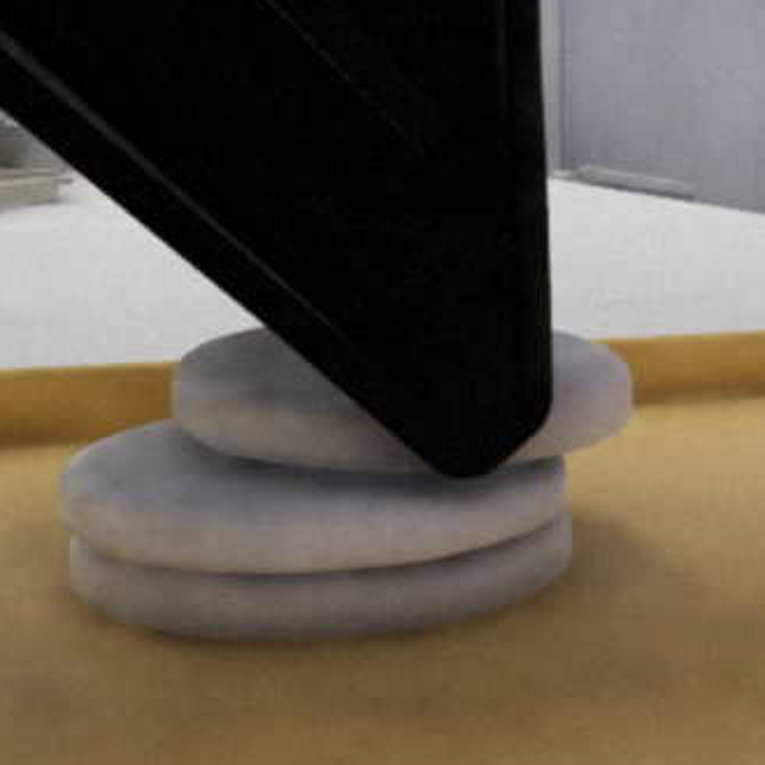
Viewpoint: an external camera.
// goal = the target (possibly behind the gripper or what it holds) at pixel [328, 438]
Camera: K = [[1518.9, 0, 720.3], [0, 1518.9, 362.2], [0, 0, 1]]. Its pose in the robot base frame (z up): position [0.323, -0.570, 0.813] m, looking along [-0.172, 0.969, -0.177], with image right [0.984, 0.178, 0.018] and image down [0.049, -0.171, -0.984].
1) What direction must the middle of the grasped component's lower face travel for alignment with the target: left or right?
Left
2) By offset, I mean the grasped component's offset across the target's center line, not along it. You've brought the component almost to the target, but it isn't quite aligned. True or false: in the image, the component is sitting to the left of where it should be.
False
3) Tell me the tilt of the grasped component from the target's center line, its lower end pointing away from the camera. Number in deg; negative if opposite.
1
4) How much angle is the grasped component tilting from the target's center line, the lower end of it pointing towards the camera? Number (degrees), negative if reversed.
-1
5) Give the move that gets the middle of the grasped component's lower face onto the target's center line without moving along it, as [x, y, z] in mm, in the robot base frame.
[-6.2, -9.5, 0.0]
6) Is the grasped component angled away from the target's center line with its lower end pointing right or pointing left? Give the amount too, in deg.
Left, 2°
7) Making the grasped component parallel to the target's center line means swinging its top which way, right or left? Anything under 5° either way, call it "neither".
neither
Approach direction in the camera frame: [-0.02, 0.98, 0.18]
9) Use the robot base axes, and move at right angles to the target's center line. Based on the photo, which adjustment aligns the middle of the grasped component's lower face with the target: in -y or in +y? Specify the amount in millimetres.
-y, 9.5 mm
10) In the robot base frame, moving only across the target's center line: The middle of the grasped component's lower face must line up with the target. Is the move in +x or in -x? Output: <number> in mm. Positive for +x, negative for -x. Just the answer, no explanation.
-6.2
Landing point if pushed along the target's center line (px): (409, 424)
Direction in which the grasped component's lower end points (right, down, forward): [-0.05, 0.98, 0.19]
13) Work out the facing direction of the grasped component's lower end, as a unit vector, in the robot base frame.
[-0.03, 0.01, -1.00]
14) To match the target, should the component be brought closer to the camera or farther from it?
Closer
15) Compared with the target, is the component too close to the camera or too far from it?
Too far
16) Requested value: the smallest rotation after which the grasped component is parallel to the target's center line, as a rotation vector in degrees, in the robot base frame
[-1, -2, 0]
